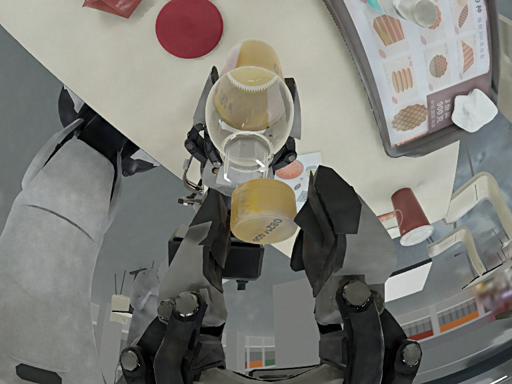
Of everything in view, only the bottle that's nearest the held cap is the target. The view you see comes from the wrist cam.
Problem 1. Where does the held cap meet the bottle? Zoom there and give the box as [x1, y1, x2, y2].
[200, 130, 320, 250]
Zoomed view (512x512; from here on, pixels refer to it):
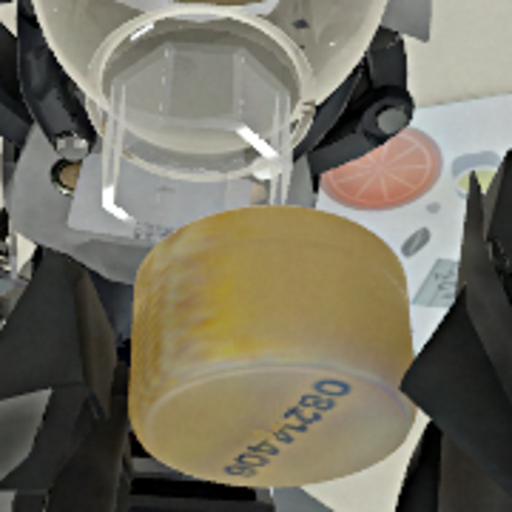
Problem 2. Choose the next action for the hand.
Move the held cap 9 mm left and 2 mm away from the camera. Then push it straight on.
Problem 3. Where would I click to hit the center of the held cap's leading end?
(270, 291)
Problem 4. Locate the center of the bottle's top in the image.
(194, 188)
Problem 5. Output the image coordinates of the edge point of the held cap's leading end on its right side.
(405, 292)
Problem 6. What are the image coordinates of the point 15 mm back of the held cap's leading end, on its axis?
(273, 414)
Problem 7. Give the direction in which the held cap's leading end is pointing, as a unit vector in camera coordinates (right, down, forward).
[0.00, -0.79, 0.61]
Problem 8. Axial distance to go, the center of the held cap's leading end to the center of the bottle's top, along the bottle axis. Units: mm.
17 mm
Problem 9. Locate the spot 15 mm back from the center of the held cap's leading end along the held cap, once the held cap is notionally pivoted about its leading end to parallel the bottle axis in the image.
(273, 413)
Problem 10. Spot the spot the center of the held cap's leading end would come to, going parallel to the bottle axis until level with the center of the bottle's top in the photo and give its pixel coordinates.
(268, 177)
